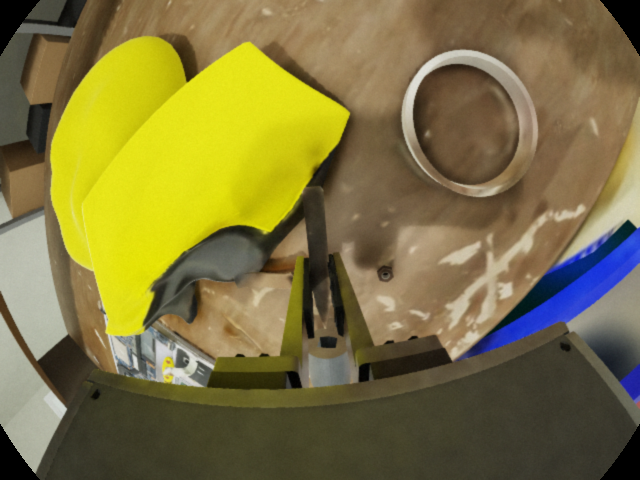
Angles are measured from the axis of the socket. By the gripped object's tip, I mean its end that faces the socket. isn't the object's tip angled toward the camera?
no
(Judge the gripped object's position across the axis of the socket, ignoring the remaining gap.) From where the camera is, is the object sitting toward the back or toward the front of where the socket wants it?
back
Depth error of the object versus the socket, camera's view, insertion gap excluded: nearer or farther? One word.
farther
